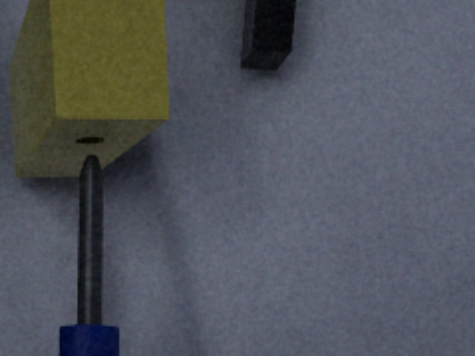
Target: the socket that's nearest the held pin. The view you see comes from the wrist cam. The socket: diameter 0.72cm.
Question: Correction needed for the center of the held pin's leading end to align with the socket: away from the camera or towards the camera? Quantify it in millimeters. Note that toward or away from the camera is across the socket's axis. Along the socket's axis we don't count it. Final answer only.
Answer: 0.1 mm towards
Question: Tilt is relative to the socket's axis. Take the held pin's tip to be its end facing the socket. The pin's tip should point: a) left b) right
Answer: a
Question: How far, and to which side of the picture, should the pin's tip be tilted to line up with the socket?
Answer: 4° to the left
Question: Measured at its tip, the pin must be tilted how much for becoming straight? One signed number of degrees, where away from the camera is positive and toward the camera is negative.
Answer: -11°
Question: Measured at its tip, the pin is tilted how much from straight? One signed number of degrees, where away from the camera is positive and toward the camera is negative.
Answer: +11°
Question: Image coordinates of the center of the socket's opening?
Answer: (89, 140)
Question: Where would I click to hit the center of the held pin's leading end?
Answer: (91, 156)
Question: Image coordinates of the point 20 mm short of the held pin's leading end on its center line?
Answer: (90, 233)
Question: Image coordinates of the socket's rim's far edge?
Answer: (90, 144)
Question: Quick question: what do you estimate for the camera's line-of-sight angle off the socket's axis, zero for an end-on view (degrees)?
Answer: 77
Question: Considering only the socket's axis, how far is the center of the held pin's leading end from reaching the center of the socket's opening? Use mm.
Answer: 3.8 mm
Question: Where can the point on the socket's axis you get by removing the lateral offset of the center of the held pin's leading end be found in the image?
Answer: (90, 156)
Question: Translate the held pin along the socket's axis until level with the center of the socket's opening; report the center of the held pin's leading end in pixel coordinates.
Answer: (90, 140)
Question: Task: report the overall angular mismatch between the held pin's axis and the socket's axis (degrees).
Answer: 12
